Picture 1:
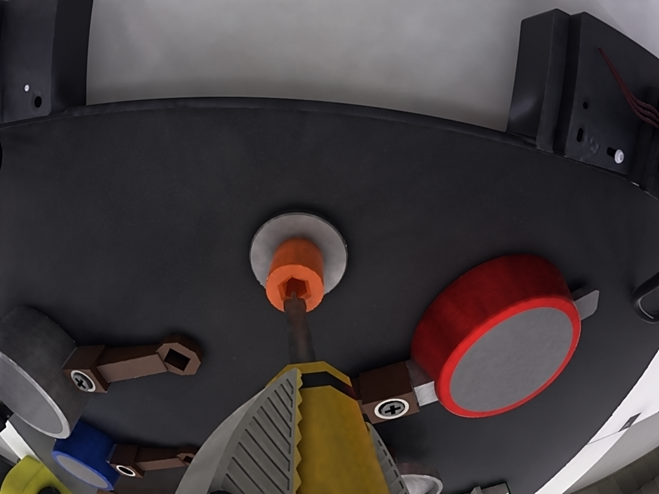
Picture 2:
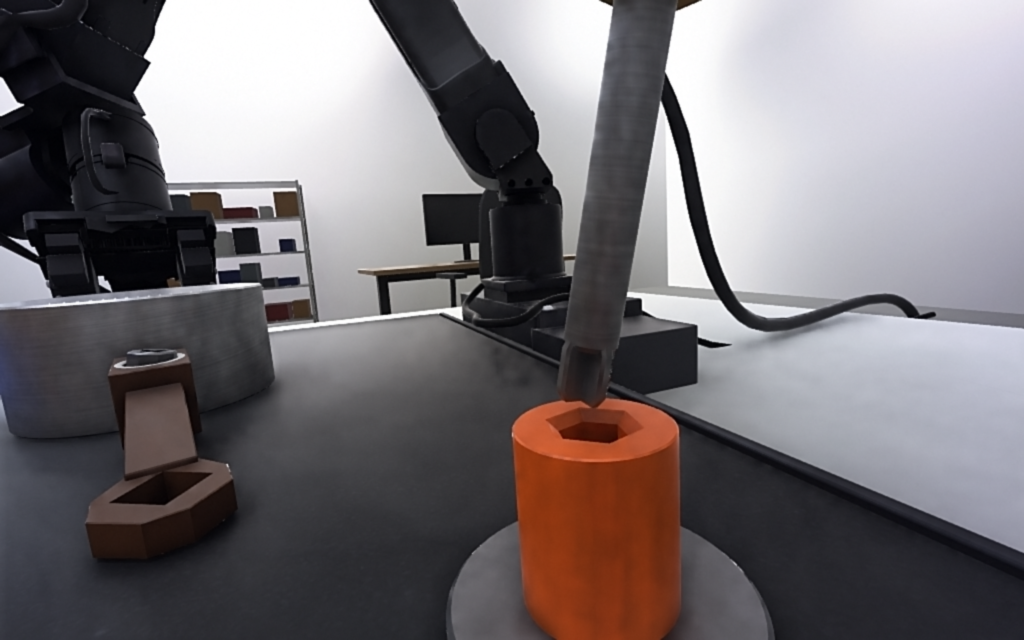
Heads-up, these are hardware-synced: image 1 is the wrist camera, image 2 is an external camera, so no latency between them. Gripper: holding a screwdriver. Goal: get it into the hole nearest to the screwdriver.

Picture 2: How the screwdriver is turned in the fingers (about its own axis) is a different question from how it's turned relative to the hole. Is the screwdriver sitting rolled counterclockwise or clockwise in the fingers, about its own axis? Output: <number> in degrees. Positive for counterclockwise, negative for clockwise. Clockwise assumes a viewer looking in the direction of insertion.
1
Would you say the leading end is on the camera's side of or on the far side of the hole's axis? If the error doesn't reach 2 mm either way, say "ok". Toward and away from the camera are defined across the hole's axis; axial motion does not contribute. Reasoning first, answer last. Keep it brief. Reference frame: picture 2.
Picture 2: leading end at (581, 399), hole at (592, 423)
Picture 1: leading end at (294, 300), hole at (294, 290)
Let g be the gap along the axis, d the offset away from picture 2's camera, and s the offset to the right in picture 2
s ≈ -1.8 mm
In picture 2 it looks 4.0 mm out along the axis: 0.93 g + 0.37 d = 4.0
In picture 1 it looks 0.3 mm across the axis (right is positive): -0.89 d + 0.46 s = 0.3
Solving: g = 4.8 mm, d = -1.3 mm
So: ok
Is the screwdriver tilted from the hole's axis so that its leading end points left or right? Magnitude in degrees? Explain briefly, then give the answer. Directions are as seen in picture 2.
Leading end at (581, 399)
50 mm back along its center line: (632, 82)
If it were straight, that would be at (567, 85)
The difference has a component of 64.6 px right
At about 6.79 px/mm, that's 64.6 / 6.79 = 9.5 mm
Its back end leans asin(9.5 / 50) = 11° that way, so its leading end points left
So: 11° left
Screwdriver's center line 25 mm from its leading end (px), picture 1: (297, 326)
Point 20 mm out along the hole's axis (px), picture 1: (291, 315)
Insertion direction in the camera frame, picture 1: [-0.03, -0.42, 0.91]
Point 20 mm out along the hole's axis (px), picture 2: (588, 308)
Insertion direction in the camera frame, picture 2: [0.06, 0.99, 0.15]
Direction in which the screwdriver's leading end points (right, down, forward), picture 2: [-0.12, 0.97, 0.20]
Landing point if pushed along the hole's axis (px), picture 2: (582, 426)
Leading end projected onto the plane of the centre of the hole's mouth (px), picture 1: (294, 294)
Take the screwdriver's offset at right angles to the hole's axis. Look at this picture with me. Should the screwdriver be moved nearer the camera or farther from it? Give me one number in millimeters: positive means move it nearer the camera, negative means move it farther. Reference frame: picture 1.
+2.1 mm
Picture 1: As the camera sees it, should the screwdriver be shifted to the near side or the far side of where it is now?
the near side
